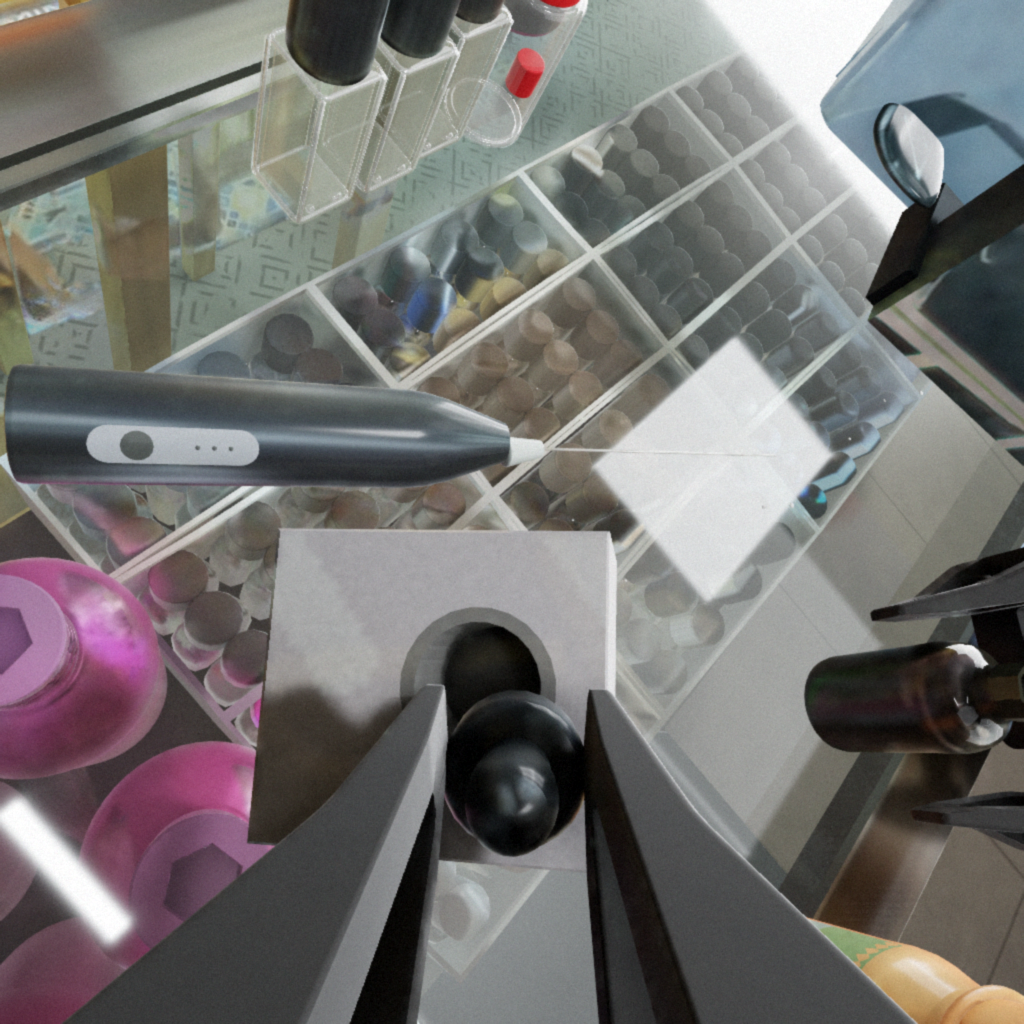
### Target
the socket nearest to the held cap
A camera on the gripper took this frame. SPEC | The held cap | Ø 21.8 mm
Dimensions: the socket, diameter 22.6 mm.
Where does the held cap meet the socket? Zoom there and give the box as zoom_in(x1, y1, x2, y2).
zoom_in(310, 530, 750, 970)
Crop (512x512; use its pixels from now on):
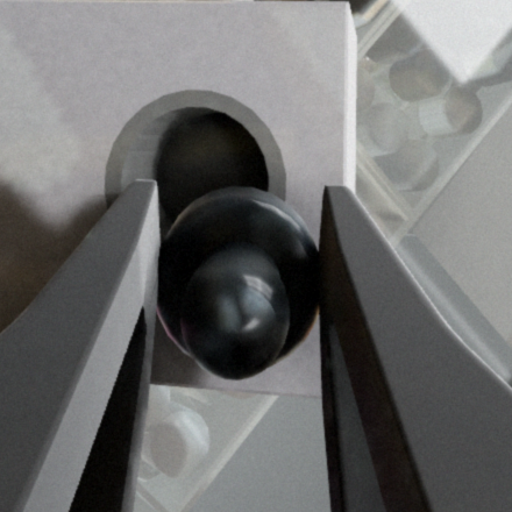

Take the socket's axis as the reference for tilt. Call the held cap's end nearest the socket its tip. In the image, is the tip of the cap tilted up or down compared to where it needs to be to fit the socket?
up

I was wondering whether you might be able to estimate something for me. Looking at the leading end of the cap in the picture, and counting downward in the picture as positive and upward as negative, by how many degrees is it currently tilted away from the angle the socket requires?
-4°

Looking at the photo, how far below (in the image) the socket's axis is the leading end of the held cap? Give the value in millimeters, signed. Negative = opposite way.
11.0

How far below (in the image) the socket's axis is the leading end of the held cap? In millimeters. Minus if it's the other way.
11.0

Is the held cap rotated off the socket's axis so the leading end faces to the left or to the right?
Left
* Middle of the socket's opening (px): (193, 183)
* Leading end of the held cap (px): (239, 265)
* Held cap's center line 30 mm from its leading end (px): (234, 321)
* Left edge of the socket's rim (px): (120, 182)
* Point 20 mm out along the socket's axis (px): (160, 189)

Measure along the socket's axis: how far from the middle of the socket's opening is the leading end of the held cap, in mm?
Hard to tell from nearly end-on: roughly 0 to 12 mm. A look from the side would settle it.
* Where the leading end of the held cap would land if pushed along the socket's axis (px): (244, 261)
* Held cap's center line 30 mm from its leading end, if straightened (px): (194, 301)
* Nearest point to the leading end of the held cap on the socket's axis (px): (186, 184)
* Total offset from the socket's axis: 13.5 mm
